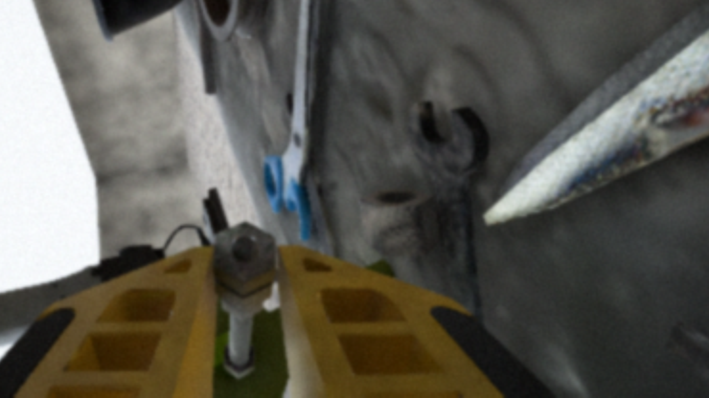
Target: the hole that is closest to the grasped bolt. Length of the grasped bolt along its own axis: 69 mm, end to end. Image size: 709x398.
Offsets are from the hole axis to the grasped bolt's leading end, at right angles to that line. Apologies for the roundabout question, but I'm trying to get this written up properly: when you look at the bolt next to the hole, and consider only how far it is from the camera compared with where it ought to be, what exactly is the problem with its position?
It's too close to the camera

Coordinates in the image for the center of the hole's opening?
[230, 354]

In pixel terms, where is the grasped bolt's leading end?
[239, 359]

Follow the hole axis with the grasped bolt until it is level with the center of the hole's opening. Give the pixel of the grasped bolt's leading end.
[238, 365]
